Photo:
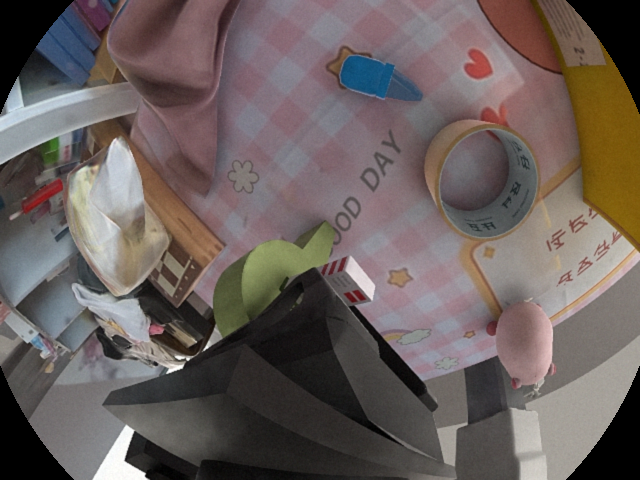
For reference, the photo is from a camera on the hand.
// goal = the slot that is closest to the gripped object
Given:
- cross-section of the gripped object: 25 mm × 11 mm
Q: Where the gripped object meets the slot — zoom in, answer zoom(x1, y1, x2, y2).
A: zoom(230, 240, 380, 390)
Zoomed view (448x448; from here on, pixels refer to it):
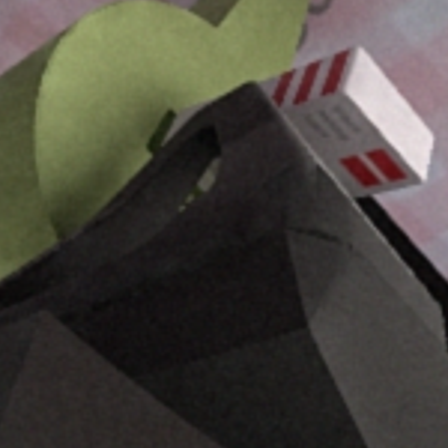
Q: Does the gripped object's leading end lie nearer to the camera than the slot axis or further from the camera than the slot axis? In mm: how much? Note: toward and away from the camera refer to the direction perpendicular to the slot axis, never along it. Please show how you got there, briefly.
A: Leading end at [208, 167], slot at [200, 171]
Gap along the axis ≈ 2.8 mm
Pushed straight in, it lands at [198, 171]
Its miss has a component of 1.2 px nearer to the camera
Scale that way ≈ 3.15 px/mm
Offset = 1.2 / 3.15 = 0.4 mm
So: nearer, 0.4 mm
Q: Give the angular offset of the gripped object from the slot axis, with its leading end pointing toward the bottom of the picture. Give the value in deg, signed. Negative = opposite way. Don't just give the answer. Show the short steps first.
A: Leading end at [208, 167]
30 mm back along its center line: [320, 137]
If it were straight, that would be at [323, 119]
The difference has a component of 15.1 px toward the bottom of the picture
At about 5.48 px/mm, that's 15.1 / 5.48 = 2.8 mm
Its rear end leans asin(2.8 / 30) = 5° that way, so its leading end points toward the top of the picture
So: -5
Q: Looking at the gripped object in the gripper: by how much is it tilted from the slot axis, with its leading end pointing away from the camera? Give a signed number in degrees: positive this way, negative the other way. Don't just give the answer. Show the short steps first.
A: If it were straight, the gripped object would be seen about 49° from end-on
It's seen about 44° from end-on
Its rear end leans 49 - 44 = 5° nearer to the camera, so its leading end points further from the camera
So: 5
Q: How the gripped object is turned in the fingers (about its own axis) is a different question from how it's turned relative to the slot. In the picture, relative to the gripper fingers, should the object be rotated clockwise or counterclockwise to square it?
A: It should be rotated clockwise.
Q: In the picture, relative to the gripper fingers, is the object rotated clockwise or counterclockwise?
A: It's rotated counterclockwise.
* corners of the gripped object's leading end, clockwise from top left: [178, 109], [254, 182], [237, 223], [156, 149]
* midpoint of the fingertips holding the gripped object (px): [278, 148]
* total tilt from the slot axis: 8°
